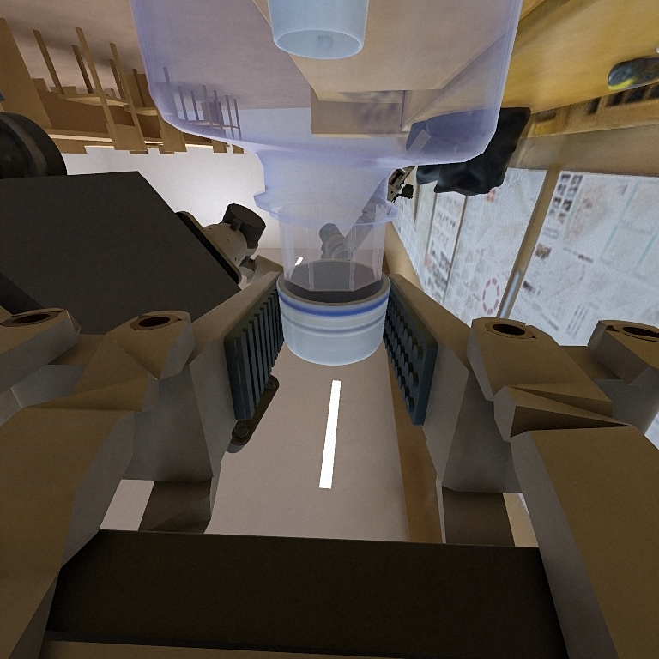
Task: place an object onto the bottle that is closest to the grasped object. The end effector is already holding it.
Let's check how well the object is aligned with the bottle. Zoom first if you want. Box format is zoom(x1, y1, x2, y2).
zoom(280, 220, 470, 410)
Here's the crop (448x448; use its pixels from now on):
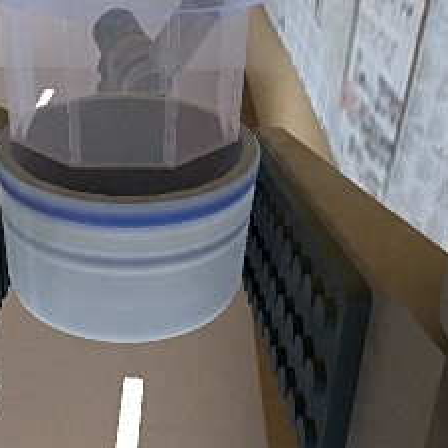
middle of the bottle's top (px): (126,124)
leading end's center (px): (126,139)
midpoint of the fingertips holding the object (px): (127,192)
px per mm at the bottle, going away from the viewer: 2.9
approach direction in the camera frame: [-0.01, -0.85, -0.53]
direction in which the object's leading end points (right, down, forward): [0.00, -0.83, -0.56]
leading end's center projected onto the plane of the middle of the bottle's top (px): (126,119)
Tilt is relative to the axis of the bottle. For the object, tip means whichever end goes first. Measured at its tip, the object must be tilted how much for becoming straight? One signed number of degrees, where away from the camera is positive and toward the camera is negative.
+2°
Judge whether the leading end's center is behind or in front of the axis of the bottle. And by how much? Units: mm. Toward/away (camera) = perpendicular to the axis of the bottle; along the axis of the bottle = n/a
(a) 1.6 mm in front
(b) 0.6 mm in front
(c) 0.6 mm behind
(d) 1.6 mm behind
d
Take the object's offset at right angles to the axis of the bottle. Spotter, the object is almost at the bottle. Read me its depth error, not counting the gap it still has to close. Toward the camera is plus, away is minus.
-1.6 mm
